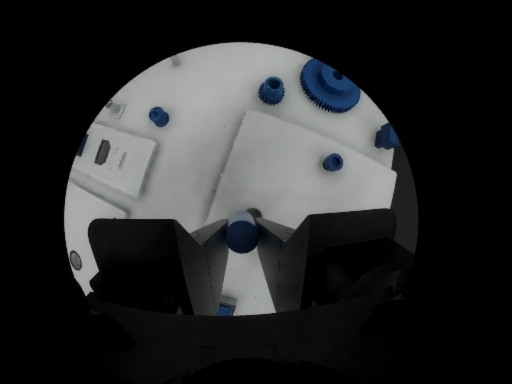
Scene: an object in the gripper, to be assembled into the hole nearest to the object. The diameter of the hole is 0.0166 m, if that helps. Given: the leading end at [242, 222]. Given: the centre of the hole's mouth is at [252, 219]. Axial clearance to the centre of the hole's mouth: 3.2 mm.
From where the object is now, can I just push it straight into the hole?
Not yet. Move the object 7 mm right and 1 mm up in the image. Then push it straight in.
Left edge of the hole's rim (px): [240, 219]
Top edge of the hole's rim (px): [252, 208]
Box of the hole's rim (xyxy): [241, 208, 263, 230]
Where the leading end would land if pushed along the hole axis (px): [242, 221]
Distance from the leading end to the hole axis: 8 mm
